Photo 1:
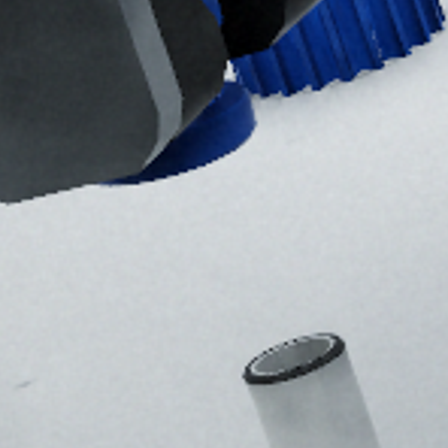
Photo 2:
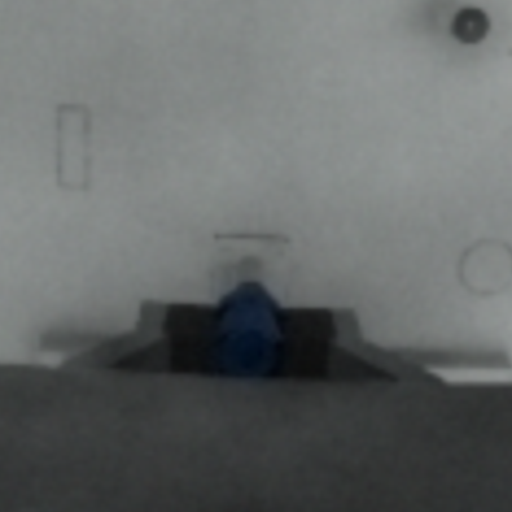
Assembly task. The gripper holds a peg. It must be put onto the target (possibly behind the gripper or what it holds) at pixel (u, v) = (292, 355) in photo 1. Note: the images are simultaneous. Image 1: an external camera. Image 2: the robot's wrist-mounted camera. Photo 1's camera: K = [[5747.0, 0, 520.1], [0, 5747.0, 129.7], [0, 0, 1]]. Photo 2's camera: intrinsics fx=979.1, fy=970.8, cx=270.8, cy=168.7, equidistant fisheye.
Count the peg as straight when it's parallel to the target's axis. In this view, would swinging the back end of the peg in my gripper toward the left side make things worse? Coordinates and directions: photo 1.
No

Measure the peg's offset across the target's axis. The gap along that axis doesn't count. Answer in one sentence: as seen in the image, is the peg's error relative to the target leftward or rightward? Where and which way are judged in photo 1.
Its error is leftward.
